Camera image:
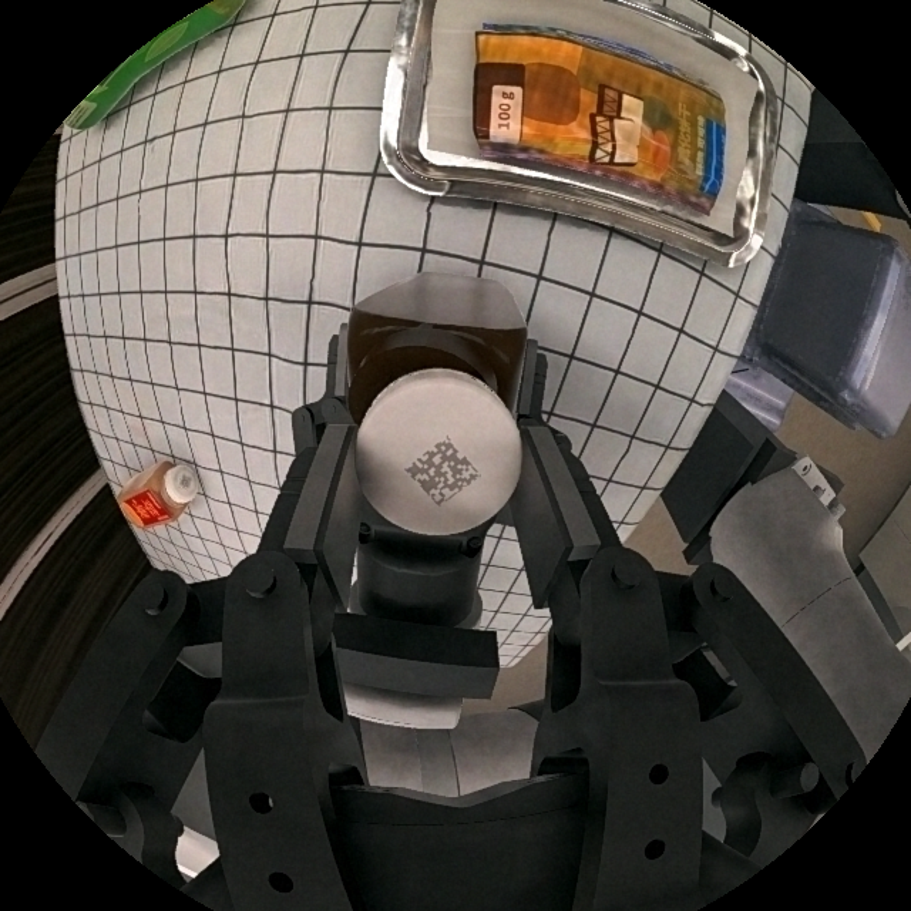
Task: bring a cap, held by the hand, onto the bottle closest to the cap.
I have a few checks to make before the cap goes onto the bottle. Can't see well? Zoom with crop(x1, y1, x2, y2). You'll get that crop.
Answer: crop(300, 330, 550, 580)
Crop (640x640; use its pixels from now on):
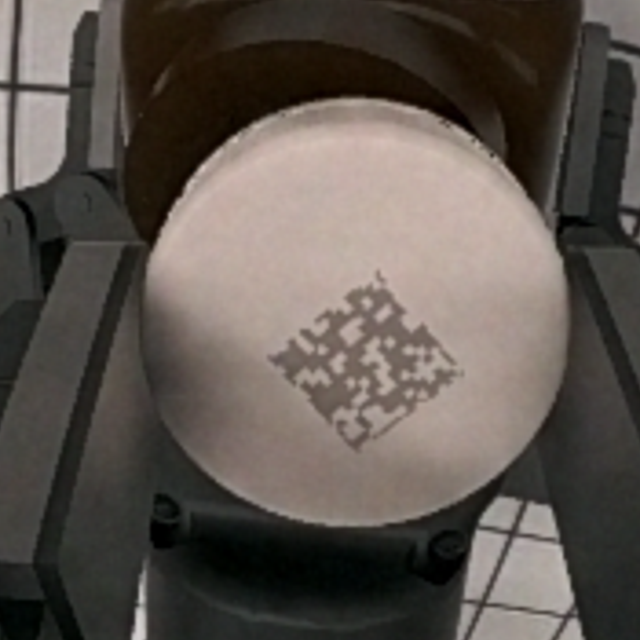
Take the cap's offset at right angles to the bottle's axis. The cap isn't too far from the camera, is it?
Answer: No, it isn't.
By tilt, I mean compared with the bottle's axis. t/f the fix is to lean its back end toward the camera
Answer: false
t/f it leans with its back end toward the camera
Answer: true
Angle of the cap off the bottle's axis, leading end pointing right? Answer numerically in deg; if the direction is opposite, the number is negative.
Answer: -4
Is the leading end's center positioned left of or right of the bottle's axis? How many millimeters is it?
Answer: right, 6 mm
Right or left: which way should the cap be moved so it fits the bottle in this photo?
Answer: left
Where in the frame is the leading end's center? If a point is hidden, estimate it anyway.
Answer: [352, 295]
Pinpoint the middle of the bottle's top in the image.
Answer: [303, 257]
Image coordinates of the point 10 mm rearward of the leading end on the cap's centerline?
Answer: [355, 332]
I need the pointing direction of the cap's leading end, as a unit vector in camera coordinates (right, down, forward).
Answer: [-0.07, -0.35, 0.93]
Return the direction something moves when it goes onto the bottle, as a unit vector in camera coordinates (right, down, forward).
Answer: [0.06, -0.57, 0.82]
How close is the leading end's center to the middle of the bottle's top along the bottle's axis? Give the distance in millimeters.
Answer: 7 mm
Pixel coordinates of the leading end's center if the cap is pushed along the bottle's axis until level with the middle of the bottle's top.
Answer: [359, 258]
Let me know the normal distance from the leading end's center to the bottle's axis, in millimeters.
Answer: 6 mm
